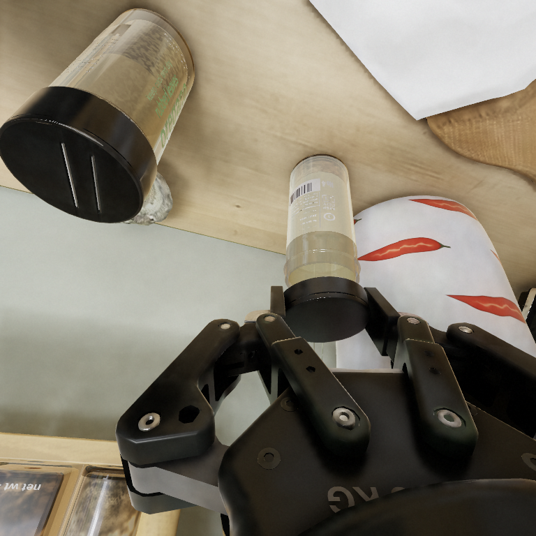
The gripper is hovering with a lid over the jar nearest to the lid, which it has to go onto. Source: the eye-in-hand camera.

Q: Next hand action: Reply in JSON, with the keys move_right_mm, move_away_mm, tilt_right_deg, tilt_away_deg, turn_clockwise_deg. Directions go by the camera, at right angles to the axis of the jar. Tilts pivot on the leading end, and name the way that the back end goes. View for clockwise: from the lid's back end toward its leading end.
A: {"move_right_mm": 0.2, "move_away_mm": 3.4, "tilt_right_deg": -5, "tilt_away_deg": 7, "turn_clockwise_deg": 0}
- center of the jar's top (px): (321, 281)
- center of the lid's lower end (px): (321, 303)
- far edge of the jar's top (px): (321, 298)
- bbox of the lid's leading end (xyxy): [278, 276, 366, 324]
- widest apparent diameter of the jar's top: 75 px
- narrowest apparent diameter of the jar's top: 37 px
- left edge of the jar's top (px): (284, 282)
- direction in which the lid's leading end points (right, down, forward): [0.01, -0.76, 0.65]
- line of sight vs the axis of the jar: 60 degrees
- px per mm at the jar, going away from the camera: 0.8
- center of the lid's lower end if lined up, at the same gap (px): (322, 305)
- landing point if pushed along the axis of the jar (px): (321, 278)
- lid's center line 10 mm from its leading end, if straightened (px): (322, 319)
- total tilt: 9 degrees
